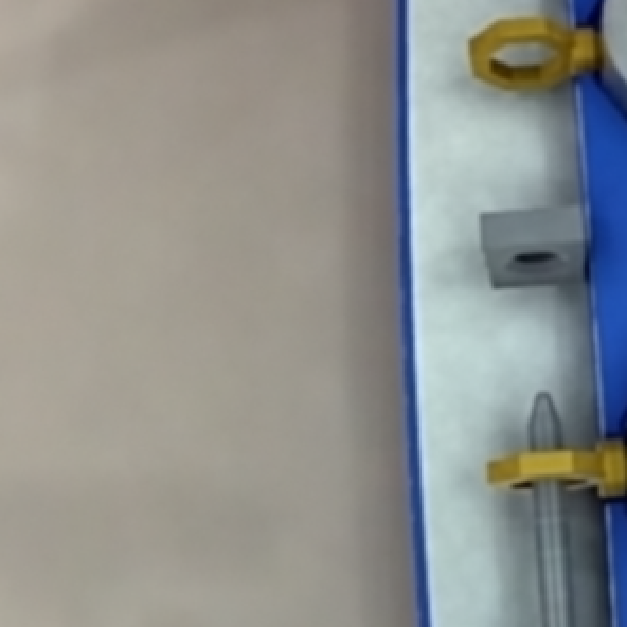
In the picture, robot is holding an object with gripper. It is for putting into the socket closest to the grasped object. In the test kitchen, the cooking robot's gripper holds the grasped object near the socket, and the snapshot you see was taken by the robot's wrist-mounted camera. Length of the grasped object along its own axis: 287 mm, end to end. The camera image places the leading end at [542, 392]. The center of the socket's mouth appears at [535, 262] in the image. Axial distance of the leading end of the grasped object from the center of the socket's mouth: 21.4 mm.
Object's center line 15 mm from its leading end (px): [549, 492]
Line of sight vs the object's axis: 78 deg
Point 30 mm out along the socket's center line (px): [546, 452]
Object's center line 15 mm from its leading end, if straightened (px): [548, 492]
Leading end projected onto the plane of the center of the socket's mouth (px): [535, 256]
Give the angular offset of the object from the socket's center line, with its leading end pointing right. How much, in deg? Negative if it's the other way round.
-1
